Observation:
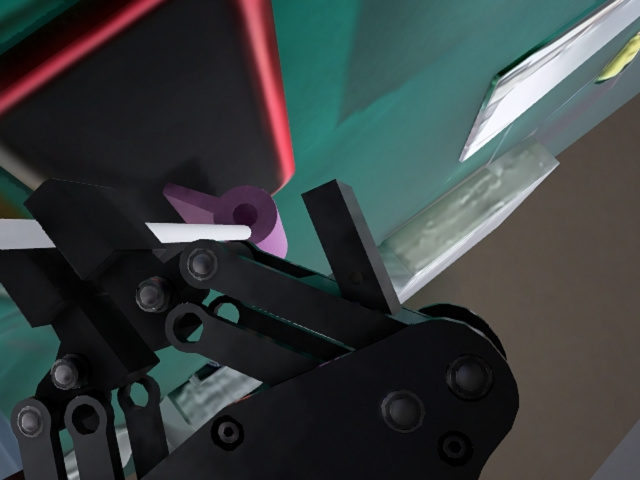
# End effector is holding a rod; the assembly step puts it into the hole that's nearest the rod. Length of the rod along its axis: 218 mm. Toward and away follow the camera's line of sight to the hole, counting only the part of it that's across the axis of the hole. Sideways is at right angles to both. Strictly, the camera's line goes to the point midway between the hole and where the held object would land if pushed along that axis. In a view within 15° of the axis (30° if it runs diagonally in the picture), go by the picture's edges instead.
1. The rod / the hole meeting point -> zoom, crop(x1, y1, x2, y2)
crop(160, 180, 280, 300)
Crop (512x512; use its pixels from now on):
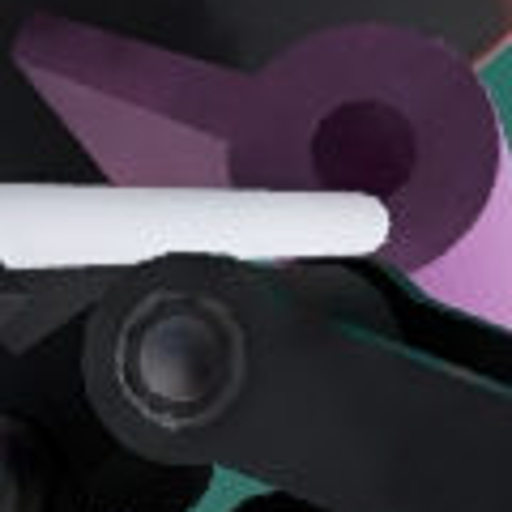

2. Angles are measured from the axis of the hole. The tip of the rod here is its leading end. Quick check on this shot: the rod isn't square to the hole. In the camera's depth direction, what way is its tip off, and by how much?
Away from the camera, 10°

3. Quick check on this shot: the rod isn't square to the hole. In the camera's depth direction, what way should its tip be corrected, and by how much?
Toward the camera, 10°

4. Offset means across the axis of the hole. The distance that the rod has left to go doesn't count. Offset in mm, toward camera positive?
6.0 mm

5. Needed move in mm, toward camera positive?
-6.0 mm
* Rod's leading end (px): [363, 223]
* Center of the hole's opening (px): [364, 151]
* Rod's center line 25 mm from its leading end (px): [248, 224]
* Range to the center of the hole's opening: 21.5 cm
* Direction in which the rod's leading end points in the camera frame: [0.20, -0.01, 0.98]
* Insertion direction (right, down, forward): [0.03, 0.27, 0.96]
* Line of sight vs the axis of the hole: 20 deg
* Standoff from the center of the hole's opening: 1.6 mm
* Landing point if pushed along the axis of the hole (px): [366, 229]
